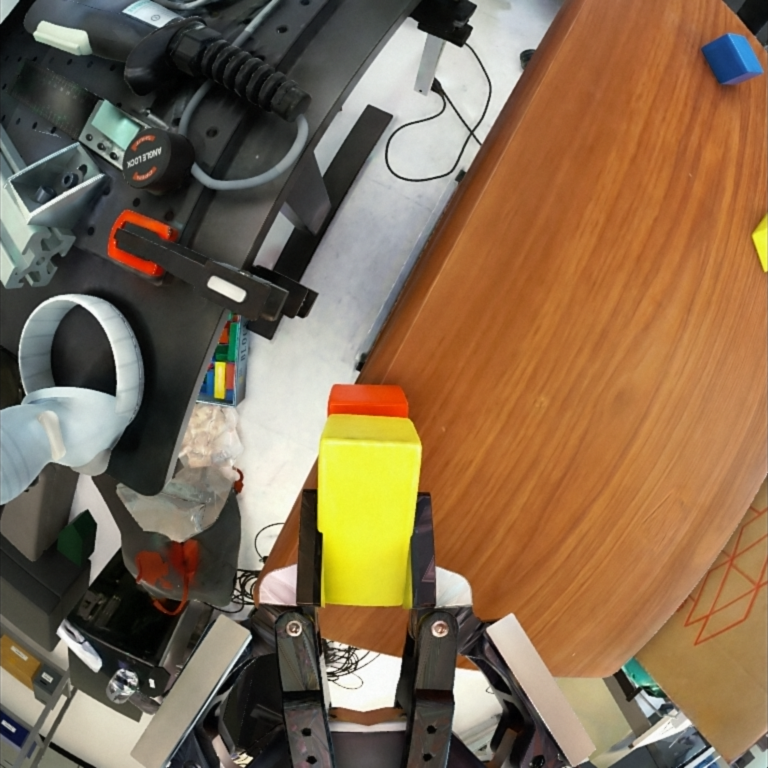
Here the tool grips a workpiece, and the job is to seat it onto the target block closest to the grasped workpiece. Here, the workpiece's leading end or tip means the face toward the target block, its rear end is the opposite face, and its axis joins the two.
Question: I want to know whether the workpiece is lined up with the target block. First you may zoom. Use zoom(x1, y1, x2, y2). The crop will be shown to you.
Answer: zoom(220, 350, 490, 620)
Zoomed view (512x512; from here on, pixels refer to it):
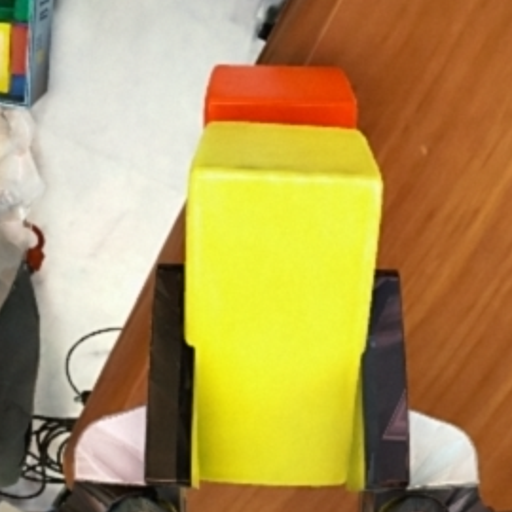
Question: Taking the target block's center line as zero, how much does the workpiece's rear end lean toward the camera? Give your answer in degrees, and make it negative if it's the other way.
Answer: 4
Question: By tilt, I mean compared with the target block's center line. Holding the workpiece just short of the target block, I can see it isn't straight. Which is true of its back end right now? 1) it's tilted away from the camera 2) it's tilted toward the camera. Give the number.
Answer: 2
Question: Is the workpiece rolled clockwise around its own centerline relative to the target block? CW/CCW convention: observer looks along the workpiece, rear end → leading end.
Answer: yes
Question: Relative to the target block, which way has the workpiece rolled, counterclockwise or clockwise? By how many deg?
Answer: clockwise, 2 degrees
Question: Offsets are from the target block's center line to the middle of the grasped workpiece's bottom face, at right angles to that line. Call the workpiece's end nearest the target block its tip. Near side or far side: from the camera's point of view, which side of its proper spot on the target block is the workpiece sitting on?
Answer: Far side
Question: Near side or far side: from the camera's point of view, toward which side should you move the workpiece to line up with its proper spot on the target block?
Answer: Near side
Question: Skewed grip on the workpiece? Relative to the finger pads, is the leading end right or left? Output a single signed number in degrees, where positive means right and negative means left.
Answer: 1
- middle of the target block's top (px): x=275, y=243
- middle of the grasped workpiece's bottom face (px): x=275, y=271
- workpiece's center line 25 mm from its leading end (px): x=277, y=336
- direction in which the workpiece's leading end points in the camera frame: [-0.05, -0.16, 0.98]
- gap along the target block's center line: 6.1 mm
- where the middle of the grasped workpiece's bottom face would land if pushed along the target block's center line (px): x=275, y=256
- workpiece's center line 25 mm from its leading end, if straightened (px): x=279, y=345
